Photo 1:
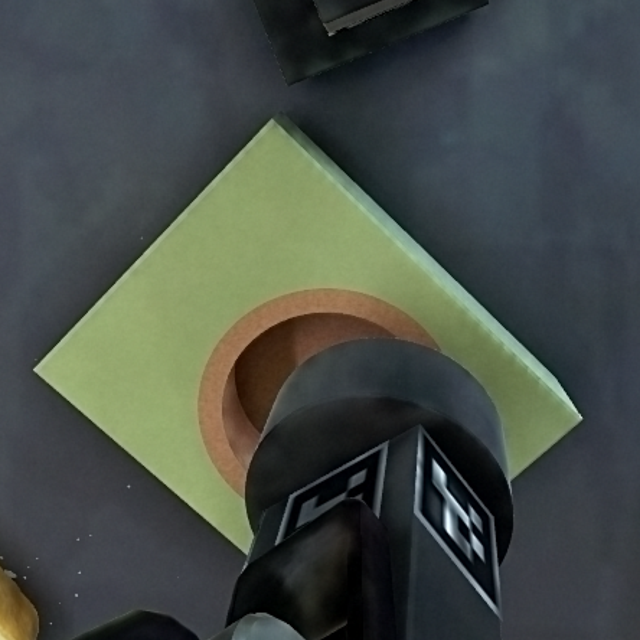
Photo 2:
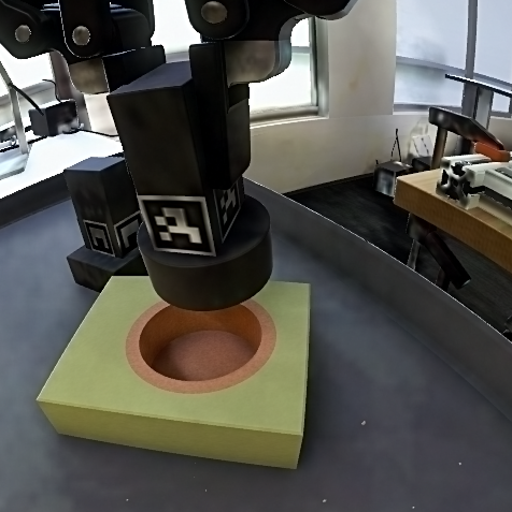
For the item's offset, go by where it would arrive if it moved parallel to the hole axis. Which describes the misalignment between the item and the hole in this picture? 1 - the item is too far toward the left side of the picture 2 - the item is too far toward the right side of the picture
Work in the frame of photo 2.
2
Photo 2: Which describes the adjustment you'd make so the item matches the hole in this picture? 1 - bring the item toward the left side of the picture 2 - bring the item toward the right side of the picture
1
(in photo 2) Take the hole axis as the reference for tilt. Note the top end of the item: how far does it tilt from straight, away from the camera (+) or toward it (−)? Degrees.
-8°
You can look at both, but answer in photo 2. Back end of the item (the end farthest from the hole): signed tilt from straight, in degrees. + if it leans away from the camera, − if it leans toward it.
-8°
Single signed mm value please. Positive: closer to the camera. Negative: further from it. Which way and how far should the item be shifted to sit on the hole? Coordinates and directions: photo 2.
9.8
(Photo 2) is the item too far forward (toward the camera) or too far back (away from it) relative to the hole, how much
too far back, 9.8 mm
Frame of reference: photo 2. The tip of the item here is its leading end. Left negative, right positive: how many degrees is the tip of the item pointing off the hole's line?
4°
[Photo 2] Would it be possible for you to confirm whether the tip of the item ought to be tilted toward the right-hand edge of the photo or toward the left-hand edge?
It ought to be tilted toward the left-hand edge.
